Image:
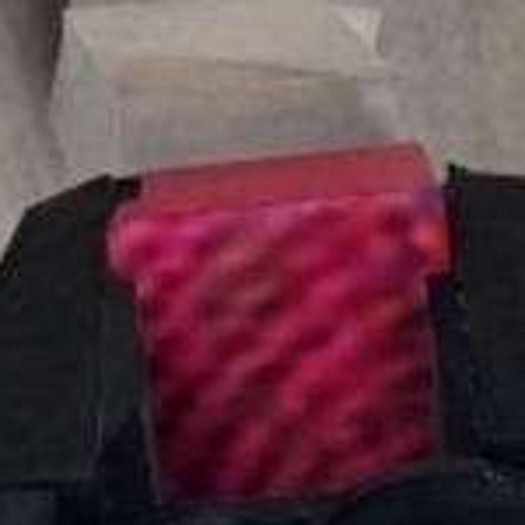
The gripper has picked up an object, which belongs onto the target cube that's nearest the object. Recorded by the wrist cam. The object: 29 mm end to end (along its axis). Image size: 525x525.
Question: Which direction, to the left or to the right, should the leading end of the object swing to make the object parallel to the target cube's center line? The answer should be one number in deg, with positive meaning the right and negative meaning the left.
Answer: -17
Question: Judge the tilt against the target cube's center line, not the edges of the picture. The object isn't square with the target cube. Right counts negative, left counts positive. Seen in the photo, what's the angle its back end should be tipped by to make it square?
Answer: -17°
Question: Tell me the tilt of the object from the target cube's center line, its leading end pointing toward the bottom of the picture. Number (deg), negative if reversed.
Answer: 13
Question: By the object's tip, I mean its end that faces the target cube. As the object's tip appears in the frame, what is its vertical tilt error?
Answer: Tip tilted down
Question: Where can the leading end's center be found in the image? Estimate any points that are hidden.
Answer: (295, 299)
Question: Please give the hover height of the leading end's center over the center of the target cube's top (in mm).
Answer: 13.0 mm
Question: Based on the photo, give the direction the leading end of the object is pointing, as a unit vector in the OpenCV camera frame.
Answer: [0.09, -0.23, 0.97]
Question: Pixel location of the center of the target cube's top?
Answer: (259, 218)
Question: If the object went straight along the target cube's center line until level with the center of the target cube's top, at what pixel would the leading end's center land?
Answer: (259, 247)
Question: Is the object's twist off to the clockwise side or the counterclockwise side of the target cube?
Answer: counterclockwise
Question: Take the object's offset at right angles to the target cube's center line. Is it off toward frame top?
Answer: No
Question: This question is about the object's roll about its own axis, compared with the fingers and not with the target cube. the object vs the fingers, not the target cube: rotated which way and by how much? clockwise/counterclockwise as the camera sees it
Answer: counterclockwise, 2°
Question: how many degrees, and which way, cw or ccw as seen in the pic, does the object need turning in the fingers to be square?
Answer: 2° cw
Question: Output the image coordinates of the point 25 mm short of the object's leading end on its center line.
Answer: (292, 361)
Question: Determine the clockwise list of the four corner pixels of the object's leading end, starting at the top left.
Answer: (134, 172), (425, 139), (453, 424), (170, 452)
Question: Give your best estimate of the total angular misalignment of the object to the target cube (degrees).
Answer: 22 degrees
